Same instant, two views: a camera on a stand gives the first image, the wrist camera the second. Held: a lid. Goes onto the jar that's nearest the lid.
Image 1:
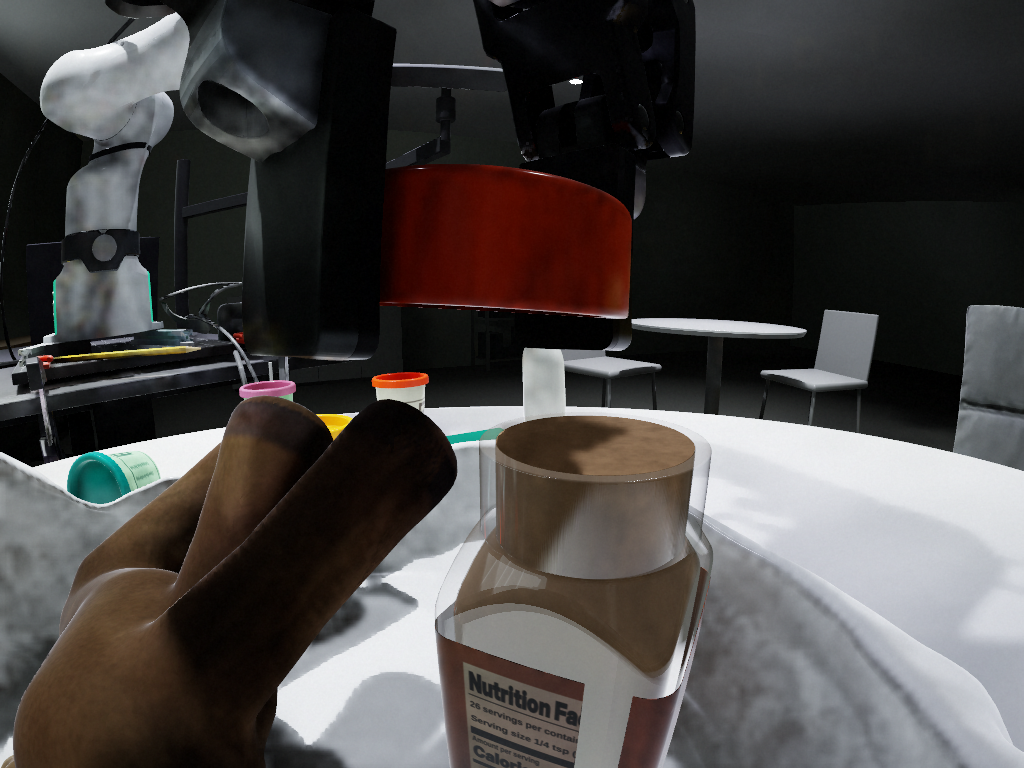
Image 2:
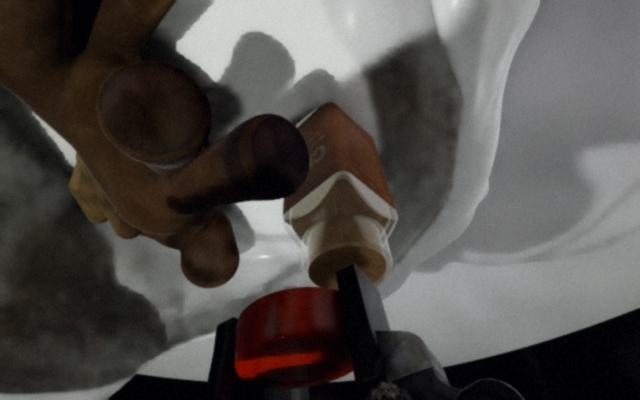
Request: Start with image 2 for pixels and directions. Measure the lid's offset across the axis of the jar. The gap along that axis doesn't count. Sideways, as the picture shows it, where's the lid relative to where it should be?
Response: Too far left
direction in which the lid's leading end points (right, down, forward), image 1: [-0.06, 0.99, 0.13]
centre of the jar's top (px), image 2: x=347, y=271
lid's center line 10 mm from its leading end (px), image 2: x=301, y=349
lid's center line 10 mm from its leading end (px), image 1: x=477, y=240
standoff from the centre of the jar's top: 21.0 mm
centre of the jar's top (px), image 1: x=595, y=438
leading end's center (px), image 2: x=299, y=321
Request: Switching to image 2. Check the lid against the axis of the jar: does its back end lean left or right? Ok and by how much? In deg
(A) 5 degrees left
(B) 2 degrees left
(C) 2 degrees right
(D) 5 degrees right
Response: D
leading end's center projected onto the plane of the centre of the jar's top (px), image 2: x=299, y=271
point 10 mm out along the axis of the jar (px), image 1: x=597, y=377
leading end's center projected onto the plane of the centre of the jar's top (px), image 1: x=475, y=449
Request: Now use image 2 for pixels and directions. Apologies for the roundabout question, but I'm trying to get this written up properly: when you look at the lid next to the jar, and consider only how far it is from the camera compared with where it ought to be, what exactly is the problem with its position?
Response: It's too close to the camera
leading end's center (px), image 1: x=473, y=308
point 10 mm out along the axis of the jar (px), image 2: x=350, y=292
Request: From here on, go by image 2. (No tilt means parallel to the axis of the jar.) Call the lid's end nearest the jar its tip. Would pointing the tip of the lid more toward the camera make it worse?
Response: No
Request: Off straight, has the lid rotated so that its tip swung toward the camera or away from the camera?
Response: Away from the camera
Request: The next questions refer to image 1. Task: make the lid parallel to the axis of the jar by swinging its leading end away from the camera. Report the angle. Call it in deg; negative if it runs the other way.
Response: 3
